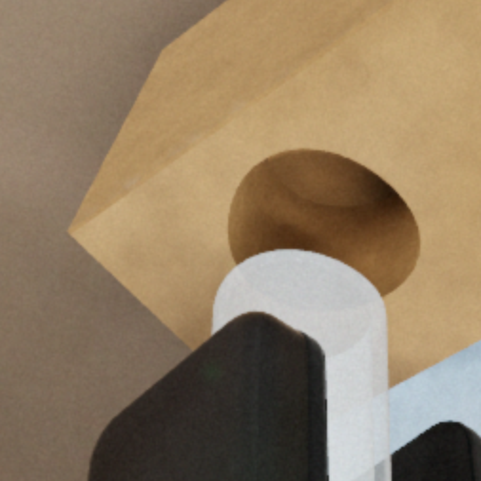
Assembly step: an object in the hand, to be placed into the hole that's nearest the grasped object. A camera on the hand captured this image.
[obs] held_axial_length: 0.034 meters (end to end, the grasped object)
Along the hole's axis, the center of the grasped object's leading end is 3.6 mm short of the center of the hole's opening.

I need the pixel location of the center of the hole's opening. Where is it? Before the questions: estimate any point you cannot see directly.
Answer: (320, 235)
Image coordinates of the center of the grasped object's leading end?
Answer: (297, 313)
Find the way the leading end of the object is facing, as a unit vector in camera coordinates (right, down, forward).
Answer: [-0.03, -0.69, 0.72]
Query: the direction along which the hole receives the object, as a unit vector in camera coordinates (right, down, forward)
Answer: [0.11, -0.60, 0.79]
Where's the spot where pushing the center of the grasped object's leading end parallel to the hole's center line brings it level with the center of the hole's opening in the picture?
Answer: (302, 290)
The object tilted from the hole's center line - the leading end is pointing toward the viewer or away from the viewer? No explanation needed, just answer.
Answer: Toward
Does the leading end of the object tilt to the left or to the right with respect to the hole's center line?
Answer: Left
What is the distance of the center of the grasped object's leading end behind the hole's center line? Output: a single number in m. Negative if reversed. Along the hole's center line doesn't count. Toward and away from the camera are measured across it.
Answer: 0.007
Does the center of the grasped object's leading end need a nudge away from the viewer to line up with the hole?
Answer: No
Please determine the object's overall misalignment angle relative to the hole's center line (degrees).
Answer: 11°
